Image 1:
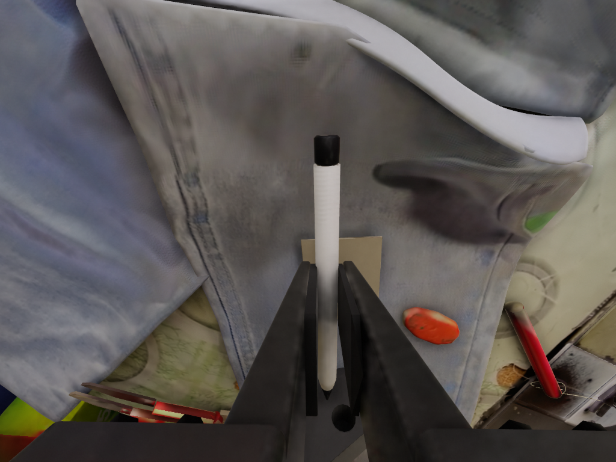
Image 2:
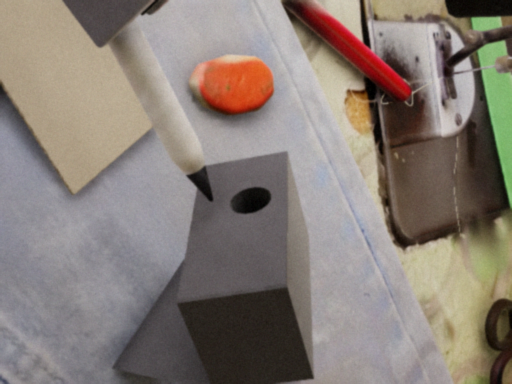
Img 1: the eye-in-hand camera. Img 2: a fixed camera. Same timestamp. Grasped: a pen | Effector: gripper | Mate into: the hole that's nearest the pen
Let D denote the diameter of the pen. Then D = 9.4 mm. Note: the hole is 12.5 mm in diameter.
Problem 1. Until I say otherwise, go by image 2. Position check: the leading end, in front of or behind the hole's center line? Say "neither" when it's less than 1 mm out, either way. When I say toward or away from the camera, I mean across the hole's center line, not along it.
neither

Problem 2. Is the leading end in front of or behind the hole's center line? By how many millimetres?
0.5 mm in front

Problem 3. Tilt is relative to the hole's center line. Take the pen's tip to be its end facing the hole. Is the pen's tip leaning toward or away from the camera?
It's leaning toward the camera.

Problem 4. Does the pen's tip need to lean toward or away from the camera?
It needs to lean away from the camera.

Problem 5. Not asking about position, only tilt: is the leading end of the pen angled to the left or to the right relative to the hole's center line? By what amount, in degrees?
9 deg right
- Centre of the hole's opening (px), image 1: (343, 417)
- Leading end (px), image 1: (327, 400)
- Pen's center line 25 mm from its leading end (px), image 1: (327, 367)
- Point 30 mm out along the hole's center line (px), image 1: (345, 392)
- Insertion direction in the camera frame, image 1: [0.04, 0.80, 0.60]
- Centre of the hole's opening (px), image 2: (250, 200)
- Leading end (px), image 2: (212, 202)
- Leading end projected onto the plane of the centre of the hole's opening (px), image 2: (216, 212)
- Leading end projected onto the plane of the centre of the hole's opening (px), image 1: (327, 403)

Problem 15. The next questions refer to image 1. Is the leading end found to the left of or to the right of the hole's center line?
Left
